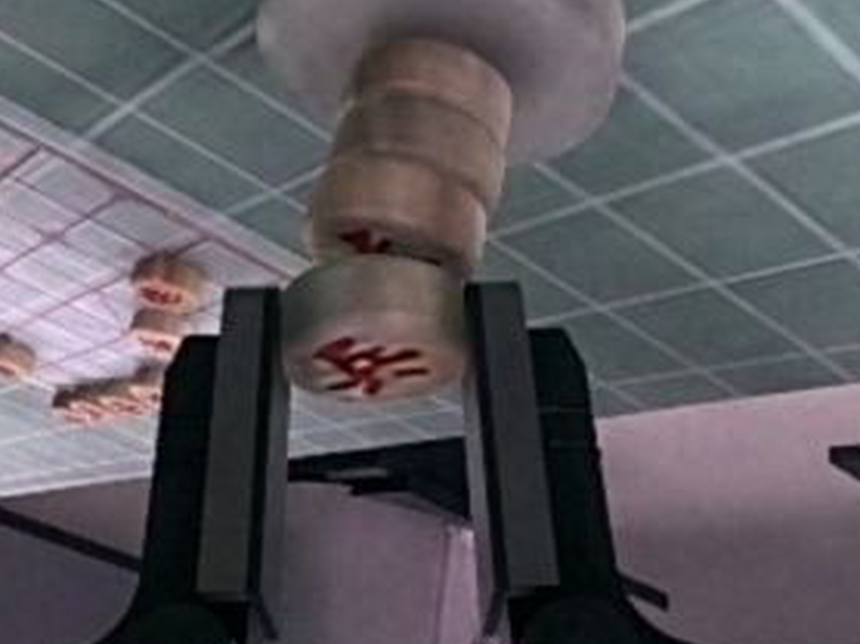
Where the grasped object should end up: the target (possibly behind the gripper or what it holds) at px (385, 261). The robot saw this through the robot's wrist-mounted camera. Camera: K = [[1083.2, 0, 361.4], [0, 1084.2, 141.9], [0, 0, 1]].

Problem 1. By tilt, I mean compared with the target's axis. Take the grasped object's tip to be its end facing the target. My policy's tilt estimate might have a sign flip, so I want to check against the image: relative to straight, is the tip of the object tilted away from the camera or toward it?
The tip is tilted away from the camera.
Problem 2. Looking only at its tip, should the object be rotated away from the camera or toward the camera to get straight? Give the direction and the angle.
Toward the camera, 7.1°
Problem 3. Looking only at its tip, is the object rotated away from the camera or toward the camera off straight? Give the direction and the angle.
Away from the camera, 7.1°
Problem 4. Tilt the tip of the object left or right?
Right
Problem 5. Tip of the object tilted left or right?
Left
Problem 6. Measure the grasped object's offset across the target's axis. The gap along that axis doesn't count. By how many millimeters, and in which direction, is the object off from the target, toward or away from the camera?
2 mm toward the camera
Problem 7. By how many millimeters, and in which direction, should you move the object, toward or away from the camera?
2 mm away from the camera
